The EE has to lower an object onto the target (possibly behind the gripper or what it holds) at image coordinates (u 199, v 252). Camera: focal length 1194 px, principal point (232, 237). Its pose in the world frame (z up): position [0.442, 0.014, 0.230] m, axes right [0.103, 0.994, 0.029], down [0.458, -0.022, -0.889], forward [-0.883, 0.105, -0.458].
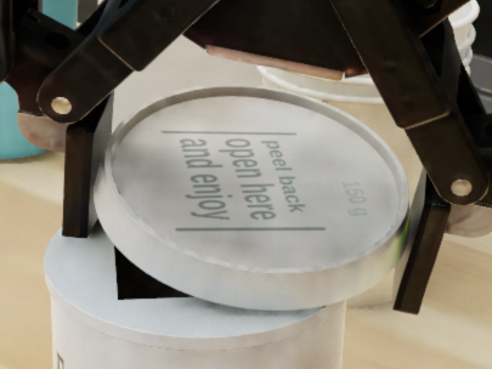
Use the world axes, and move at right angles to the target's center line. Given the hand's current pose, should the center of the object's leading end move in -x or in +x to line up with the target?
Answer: +x
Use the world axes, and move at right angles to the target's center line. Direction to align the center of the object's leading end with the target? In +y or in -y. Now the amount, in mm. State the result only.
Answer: -y, 13.8 mm
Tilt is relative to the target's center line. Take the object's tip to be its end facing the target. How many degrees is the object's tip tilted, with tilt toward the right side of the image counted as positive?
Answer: -5°
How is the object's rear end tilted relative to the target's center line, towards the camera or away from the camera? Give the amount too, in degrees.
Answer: towards, 13 degrees
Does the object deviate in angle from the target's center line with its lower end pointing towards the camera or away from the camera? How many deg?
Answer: away, 13 degrees
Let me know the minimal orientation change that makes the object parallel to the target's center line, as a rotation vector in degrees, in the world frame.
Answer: [4, -14, 0]
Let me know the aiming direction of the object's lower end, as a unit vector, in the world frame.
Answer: [-0.23, -0.07, -0.97]
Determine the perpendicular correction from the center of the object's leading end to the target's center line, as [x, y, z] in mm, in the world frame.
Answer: [8.7, -13.8, 0.0]
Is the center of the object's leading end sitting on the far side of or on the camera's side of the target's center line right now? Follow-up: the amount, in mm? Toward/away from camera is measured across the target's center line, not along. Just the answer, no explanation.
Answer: far side, 10.2 mm
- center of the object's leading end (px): (252, 201)
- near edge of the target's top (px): (193, 335)
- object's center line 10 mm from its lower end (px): (258, 169)
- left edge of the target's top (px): (44, 247)
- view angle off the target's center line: 62 degrees
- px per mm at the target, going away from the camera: 1.9
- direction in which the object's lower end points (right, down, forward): [-0.12, 0.76, 0.64]
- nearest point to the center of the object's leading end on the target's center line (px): (200, 217)
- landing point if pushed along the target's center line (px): (251, 235)
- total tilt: 14 degrees
